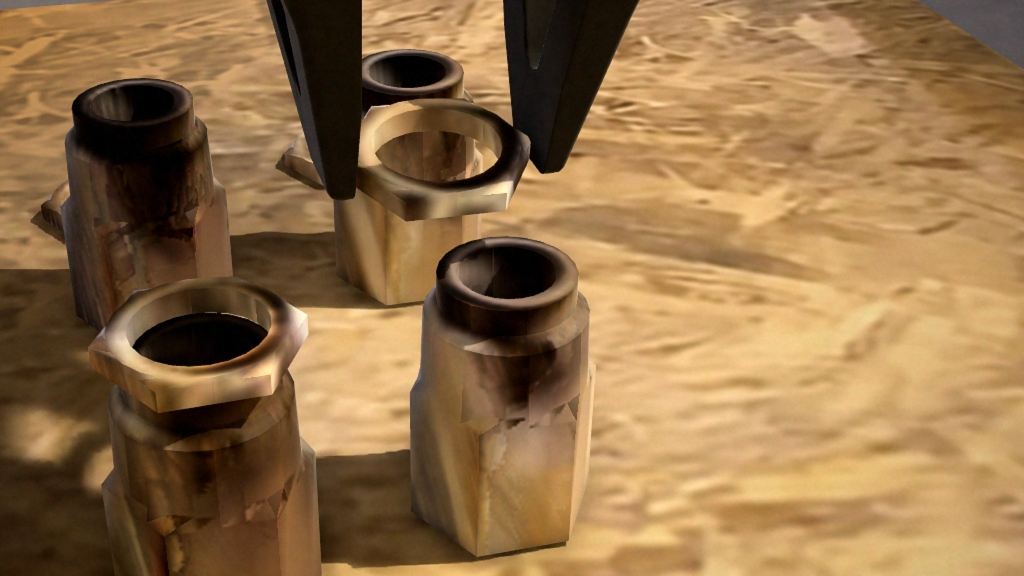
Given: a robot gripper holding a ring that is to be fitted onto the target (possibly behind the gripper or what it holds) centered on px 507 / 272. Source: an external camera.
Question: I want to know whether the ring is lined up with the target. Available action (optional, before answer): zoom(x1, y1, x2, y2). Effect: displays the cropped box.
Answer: zoom(270, 100, 680, 510)
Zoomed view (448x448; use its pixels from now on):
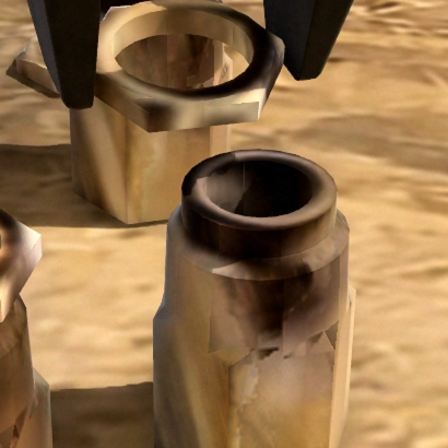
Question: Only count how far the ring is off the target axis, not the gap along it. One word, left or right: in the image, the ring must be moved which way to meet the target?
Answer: right
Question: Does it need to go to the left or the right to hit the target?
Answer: right
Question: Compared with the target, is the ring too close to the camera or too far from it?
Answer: Too far
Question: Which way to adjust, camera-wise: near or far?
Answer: Near.
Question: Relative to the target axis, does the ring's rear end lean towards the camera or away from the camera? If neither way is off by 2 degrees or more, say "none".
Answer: towards
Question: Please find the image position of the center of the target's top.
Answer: (259, 188)
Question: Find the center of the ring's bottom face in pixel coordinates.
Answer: (181, 72)
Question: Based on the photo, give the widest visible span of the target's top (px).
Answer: 157
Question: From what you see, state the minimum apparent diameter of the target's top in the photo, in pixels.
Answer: 82
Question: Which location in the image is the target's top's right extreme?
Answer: (338, 189)
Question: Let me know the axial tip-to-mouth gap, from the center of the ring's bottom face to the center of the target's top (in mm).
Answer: 12.9
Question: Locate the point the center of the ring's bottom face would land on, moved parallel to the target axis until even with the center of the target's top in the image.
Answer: (181, 153)
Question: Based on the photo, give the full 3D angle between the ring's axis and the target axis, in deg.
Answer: 7
